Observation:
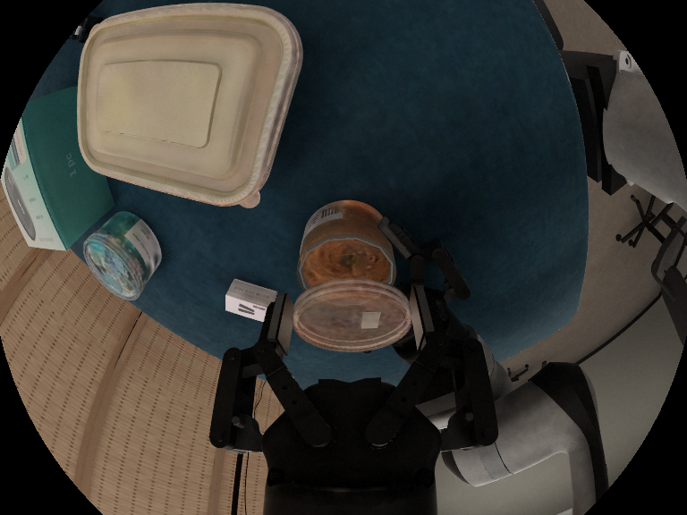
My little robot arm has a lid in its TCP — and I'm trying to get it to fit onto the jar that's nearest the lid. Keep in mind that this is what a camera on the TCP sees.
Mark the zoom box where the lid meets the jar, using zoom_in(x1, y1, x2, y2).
zoom_in(270, 200, 480, 410)
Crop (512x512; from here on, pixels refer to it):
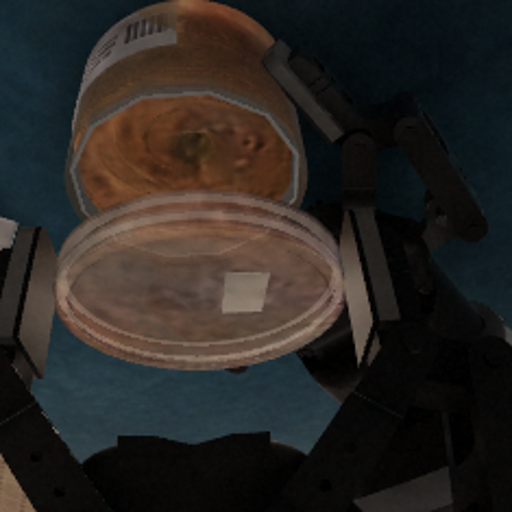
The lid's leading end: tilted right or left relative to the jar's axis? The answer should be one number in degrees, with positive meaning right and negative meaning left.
0
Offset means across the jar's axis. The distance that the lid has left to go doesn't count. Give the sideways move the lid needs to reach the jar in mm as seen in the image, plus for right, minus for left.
-3.8 mm
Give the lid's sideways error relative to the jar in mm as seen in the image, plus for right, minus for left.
+3.8 mm
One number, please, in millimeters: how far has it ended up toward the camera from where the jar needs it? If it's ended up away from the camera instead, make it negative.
-5.0 mm
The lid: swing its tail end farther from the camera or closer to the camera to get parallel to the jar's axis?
Closer
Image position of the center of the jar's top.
(186, 185)
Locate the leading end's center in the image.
(199, 280)
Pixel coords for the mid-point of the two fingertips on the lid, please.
(195, 228)
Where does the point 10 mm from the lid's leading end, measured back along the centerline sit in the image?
(199, 309)
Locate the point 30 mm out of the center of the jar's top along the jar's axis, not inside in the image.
(186, 253)
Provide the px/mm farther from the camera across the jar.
2.1
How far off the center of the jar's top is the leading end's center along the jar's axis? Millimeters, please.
36.7 mm
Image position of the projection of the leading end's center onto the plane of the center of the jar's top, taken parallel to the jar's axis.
(197, 195)
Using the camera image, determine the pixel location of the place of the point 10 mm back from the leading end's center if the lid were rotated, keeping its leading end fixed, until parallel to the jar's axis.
(200, 307)
